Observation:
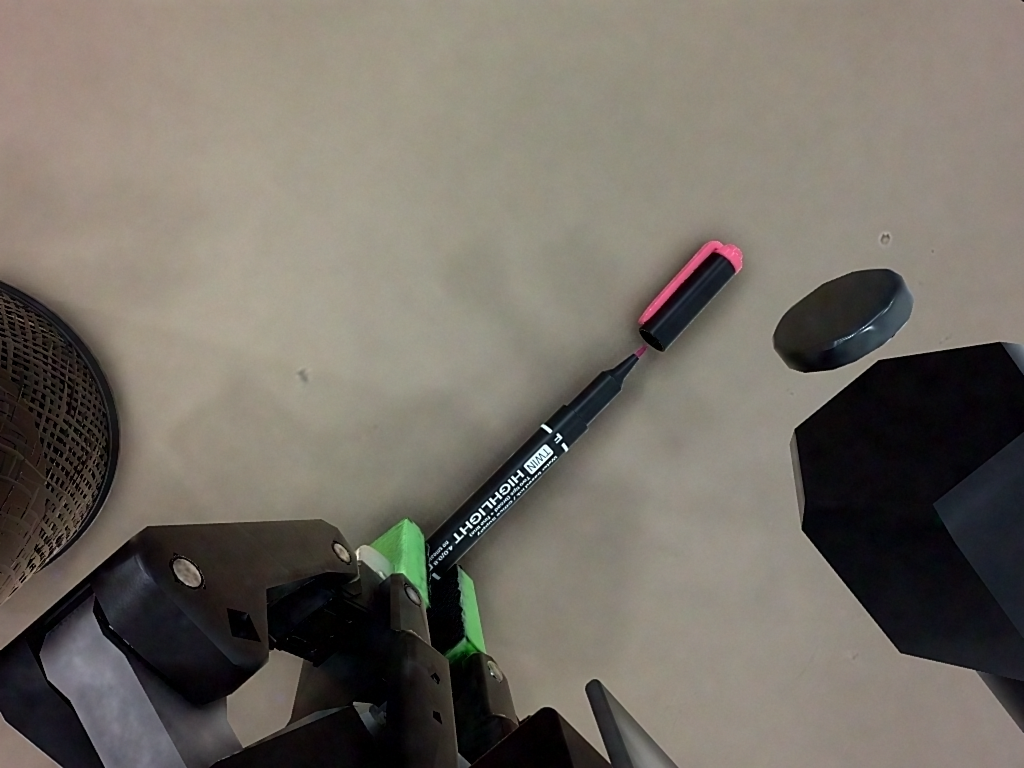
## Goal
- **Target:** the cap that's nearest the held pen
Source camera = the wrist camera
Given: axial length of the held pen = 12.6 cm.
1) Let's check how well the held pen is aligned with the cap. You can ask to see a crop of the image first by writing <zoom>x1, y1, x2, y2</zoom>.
<zoom>570, 310, 680, 420</zoom>
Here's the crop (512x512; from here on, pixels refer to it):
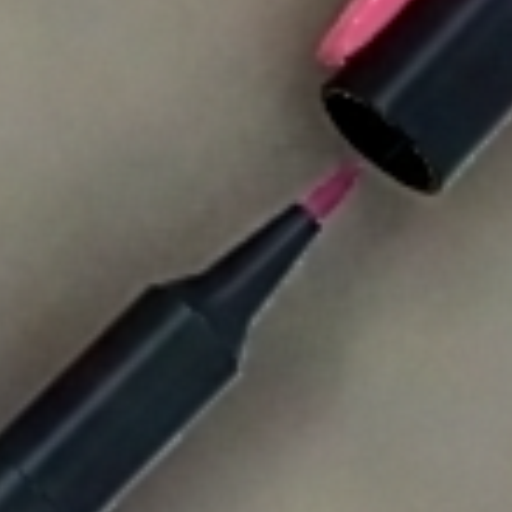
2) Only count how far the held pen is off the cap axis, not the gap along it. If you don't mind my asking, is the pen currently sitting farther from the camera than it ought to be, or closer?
closer
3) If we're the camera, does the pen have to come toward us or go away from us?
away from us
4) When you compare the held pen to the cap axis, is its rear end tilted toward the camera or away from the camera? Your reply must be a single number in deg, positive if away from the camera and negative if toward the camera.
-3
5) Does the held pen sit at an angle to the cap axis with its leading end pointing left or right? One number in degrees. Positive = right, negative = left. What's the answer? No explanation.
2
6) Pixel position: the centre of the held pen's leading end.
(359, 164)
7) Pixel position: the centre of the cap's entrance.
(378, 140)
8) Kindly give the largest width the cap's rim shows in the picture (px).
133 px
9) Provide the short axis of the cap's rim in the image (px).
38 px
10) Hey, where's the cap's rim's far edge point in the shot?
(365, 154)
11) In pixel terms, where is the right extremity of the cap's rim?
(428, 185)
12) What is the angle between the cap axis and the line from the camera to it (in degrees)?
74°
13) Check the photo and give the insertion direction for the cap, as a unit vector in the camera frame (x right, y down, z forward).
[0.69, -0.72, 0.10]
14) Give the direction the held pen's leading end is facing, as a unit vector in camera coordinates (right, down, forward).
[0.71, -0.69, 0.14]
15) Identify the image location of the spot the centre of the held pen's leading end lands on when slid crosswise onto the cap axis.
(352, 168)
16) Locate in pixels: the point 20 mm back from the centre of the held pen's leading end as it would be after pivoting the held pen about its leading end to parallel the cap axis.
(152, 386)
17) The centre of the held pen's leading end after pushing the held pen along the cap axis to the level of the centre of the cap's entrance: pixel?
(385, 136)
